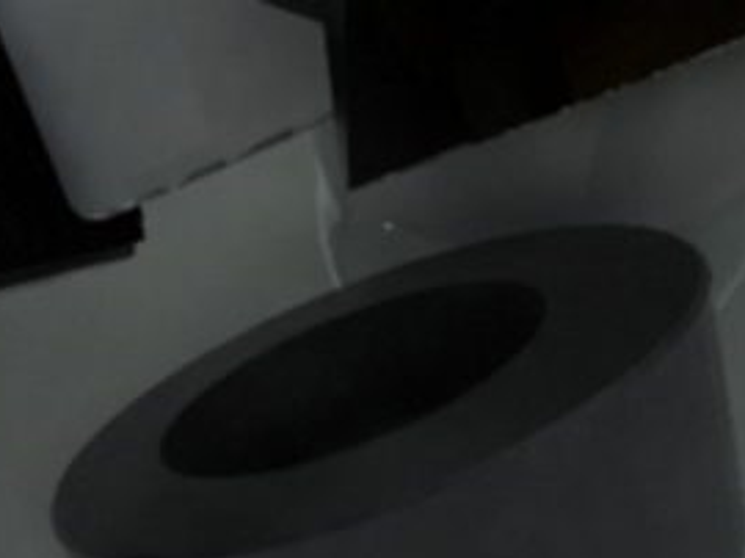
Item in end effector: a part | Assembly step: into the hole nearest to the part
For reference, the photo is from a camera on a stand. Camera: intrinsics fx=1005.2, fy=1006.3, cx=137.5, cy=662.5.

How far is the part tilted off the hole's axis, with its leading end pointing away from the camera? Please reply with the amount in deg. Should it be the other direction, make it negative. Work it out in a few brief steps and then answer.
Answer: If it were straight, the part would be seen about 84° from end-on
It's seen about 89° from end-on
Its rear end leans 89 - 84 = 5° further from the camera, so its leading end points nearer to the camera
So: -5
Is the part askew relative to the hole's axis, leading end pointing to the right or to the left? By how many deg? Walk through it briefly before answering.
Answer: Leading end at (267, 143)
10 mm back along its center line: (224, 7)
If it were straight, that would be at (221, 8)
The difference has a component of 3.6 px to the right
At about 13.82 px/mm, that's 3.6 / 13.82 = 0.3 mm
Its rear end leans asin(0.3 / 10) = 2° that way, so its leading end points to the left
So: left, 2°
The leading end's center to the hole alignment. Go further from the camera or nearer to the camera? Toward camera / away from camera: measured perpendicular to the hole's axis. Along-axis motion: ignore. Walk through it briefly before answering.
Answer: Leading end at (267, 143), hole at (338, 373)
Gap along the axis ≈ 20.9 mm
Pushed straight in, it lands at (349, 380)
Its miss has a component of 9.8 px nearer to the camera
Scale that way ≈ 3.48 px/mm
Offset = 9.8 / 3.48 = 2.8 mm
So: further
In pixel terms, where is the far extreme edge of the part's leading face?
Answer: (265, 139)
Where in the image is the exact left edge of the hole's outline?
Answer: (158, 447)
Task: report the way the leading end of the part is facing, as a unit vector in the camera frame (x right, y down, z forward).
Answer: [0.38, 0.83, 0.40]
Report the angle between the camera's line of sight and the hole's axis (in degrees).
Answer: 72°
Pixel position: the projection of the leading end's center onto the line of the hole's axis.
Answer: (258, 143)
